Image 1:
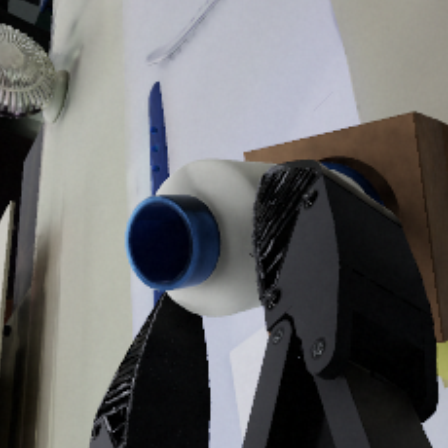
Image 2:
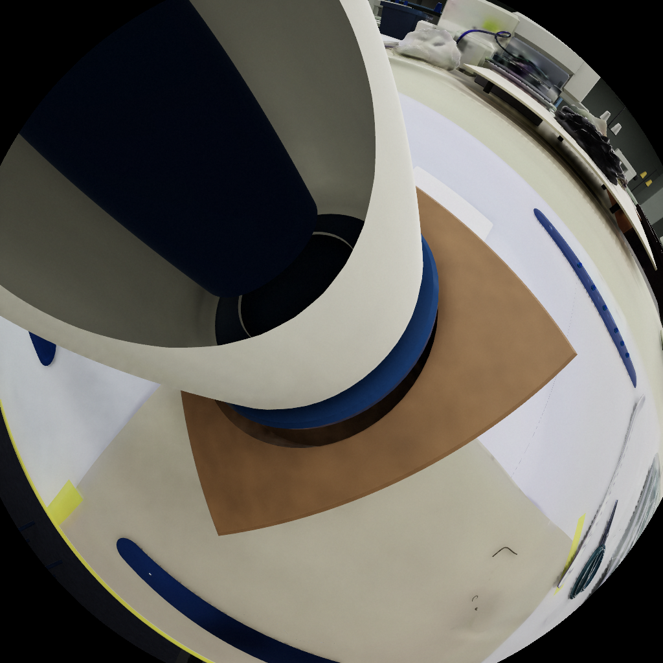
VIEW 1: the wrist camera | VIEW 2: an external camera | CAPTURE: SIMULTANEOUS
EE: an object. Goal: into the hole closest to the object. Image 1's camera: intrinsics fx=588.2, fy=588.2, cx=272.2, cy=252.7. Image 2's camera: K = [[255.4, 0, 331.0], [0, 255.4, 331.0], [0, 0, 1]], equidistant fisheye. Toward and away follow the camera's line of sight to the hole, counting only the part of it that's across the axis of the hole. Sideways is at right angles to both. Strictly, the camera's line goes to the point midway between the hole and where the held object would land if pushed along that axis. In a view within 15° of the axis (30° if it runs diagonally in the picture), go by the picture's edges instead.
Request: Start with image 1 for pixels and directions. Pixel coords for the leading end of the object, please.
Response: (328,227)
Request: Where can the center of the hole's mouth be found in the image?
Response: (336,224)
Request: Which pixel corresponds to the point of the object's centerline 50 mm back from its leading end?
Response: (269,233)
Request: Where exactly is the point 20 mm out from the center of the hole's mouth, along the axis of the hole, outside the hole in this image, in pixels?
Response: (315,226)
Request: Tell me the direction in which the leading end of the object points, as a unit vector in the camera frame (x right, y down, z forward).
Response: [0.53, -0.09, 0.84]
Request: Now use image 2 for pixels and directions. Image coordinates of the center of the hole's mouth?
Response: (298,308)
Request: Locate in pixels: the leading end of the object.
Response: (302,294)
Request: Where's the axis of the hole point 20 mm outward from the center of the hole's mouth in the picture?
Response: (248,256)
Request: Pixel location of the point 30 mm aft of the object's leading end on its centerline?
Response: (217,194)
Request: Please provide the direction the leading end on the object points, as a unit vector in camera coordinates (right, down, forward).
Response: [0.33, 0.38, 0.86]
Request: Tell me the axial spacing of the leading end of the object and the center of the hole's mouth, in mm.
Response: 2.7 mm
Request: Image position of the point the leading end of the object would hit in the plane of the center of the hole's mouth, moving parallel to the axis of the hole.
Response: (307,300)
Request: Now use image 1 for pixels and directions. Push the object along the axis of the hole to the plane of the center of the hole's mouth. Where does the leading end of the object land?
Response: (330,226)
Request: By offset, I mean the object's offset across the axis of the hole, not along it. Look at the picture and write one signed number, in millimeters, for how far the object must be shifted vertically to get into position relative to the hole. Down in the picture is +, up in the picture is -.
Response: -0.6 mm
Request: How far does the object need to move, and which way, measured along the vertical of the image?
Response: 0.6 mm toward the top
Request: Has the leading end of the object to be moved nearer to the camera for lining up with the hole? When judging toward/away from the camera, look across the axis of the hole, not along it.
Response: yes
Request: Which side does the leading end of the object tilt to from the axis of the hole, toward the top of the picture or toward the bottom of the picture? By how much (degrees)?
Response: 0°
